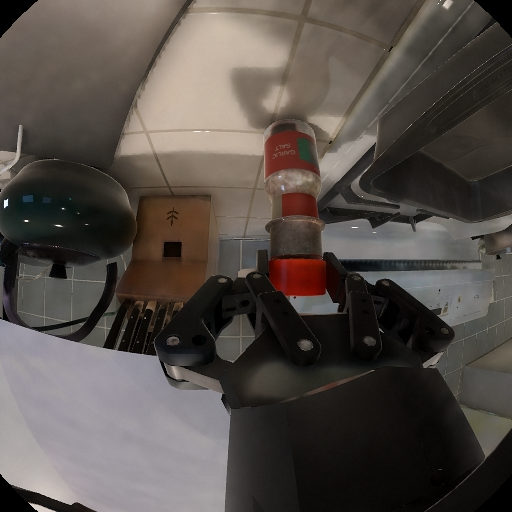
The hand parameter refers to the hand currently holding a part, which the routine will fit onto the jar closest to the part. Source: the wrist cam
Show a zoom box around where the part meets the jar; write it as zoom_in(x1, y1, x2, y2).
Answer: zoom_in(240, 220, 350, 330)
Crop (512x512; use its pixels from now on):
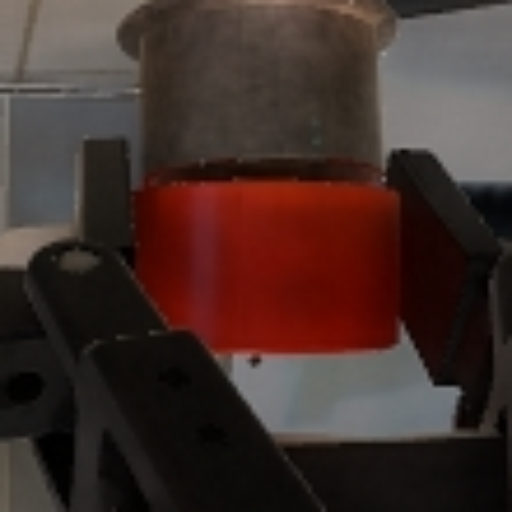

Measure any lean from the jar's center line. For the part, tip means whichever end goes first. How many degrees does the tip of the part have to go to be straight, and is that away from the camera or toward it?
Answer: 4°, away from the camera

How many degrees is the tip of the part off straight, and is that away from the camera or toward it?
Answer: 4°, toward the camera

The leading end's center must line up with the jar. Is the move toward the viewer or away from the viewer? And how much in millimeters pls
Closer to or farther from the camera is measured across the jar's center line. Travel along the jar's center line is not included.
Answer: Hard to tell from this view: probably between 6.0 mm toward and 12.0 mm away. I'd look again from closer, or from another side.

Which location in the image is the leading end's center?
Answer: [261, 194]

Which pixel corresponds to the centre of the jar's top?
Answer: [263, 180]

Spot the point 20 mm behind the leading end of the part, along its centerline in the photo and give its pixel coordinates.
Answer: [260, 324]

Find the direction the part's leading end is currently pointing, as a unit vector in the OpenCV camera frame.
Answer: [0.02, -0.99, 0.12]

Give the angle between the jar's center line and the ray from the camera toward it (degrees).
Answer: 80°

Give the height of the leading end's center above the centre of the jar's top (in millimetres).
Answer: 1.9 mm

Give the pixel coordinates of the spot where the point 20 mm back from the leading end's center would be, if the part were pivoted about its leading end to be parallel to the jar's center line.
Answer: [264, 324]

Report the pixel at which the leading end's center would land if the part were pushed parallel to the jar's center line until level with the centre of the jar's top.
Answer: [261, 182]
